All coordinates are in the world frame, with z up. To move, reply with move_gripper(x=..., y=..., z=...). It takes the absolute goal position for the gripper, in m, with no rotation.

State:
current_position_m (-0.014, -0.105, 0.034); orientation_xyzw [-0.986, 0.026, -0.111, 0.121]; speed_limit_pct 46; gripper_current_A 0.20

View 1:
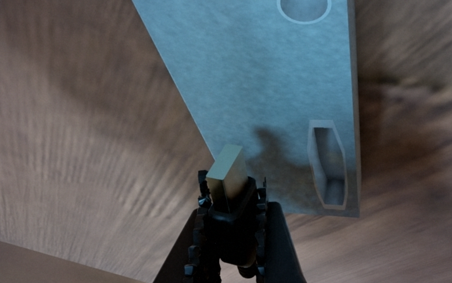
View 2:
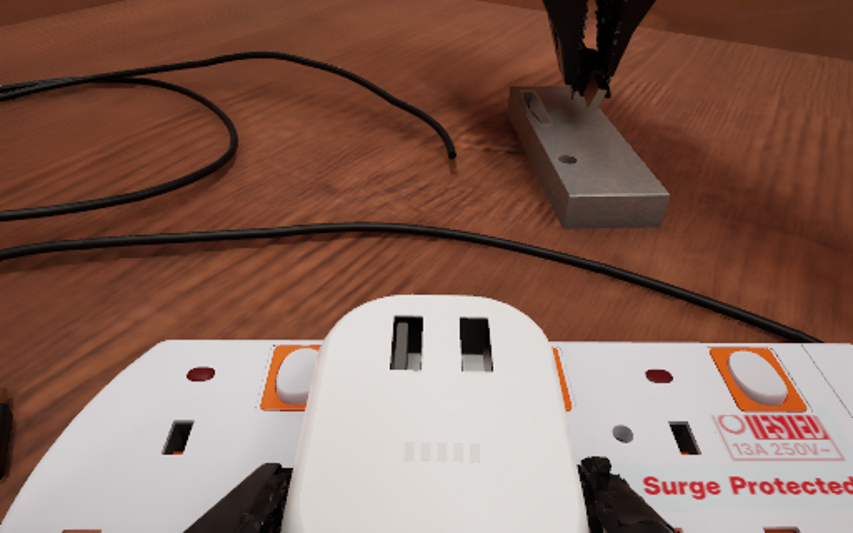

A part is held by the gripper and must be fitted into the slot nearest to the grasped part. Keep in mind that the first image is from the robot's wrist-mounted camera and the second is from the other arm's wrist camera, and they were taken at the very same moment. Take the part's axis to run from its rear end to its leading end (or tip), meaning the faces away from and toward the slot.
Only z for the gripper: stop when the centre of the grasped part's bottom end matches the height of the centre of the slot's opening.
move_gripper(x=-0.014, y=-0.105, z=0.020)
